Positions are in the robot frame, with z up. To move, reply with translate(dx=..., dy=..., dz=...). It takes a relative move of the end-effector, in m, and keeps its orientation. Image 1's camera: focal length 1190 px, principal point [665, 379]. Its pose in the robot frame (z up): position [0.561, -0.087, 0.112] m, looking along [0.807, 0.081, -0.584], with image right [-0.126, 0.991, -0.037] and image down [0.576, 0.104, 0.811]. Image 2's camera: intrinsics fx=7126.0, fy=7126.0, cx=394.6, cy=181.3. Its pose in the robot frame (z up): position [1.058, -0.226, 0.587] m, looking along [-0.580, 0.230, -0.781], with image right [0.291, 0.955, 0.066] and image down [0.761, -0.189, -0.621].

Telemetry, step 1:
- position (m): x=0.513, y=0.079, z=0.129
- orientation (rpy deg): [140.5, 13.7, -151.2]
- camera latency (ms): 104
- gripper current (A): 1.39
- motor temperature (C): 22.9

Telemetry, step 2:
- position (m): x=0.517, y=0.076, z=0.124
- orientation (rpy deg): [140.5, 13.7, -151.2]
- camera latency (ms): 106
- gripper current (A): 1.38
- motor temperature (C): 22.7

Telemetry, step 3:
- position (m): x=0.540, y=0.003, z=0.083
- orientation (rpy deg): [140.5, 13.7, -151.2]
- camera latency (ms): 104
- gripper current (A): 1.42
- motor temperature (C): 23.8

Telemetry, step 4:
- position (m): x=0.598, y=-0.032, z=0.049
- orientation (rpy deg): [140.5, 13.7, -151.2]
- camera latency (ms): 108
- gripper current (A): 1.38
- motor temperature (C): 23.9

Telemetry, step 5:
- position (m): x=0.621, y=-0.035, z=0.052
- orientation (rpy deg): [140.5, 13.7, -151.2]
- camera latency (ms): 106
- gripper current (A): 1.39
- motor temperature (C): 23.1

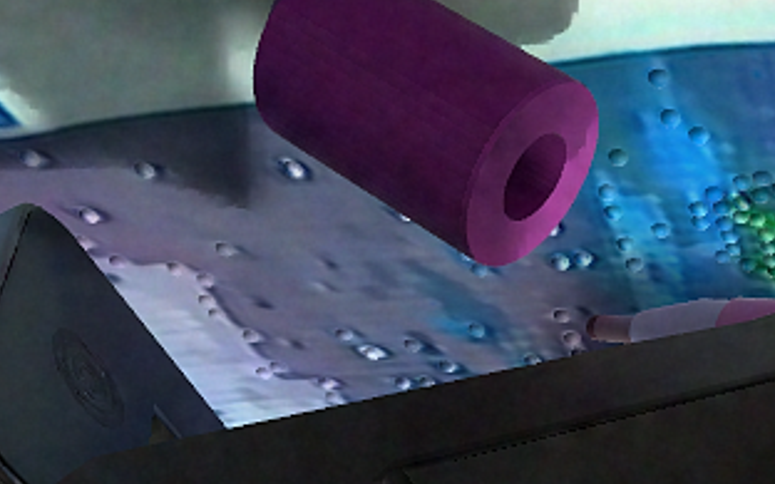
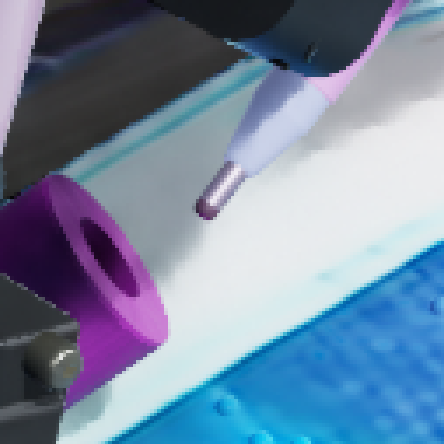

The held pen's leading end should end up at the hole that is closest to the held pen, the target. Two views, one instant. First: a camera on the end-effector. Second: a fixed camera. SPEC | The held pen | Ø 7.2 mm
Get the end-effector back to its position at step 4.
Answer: translate(dx=-0.023, dy=0.003, dz=-0.003)
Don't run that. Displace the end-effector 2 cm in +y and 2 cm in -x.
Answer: translate(dx=-0.020, dy=0.020, dz=0.000)
